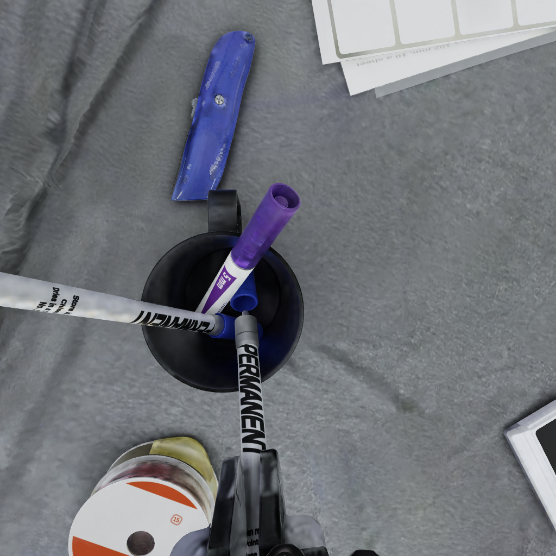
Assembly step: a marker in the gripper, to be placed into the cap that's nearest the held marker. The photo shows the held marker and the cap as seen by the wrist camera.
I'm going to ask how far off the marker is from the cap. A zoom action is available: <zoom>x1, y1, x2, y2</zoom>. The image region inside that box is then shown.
<zoom>200, 270, 310, 380</zoom>
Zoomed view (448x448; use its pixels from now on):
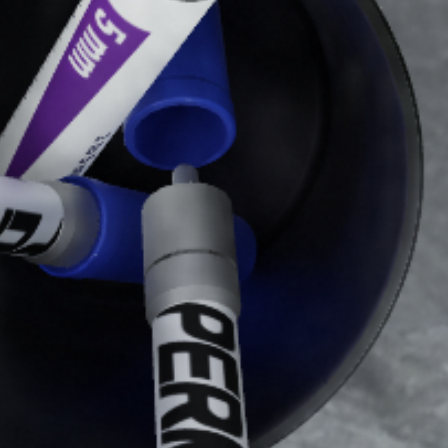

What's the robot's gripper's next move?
It's lined up and straight, so slide it straight in.

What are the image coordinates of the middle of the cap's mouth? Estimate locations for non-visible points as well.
(180, 135)

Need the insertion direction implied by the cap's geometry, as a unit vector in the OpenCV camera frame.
[-0.13, -0.70, 0.70]

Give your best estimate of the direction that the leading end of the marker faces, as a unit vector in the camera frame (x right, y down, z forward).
[-0.12, -0.72, 0.69]

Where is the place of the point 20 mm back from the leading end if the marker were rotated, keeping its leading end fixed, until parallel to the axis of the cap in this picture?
(193, 280)

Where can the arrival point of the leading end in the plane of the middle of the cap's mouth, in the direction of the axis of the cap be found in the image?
(182, 136)
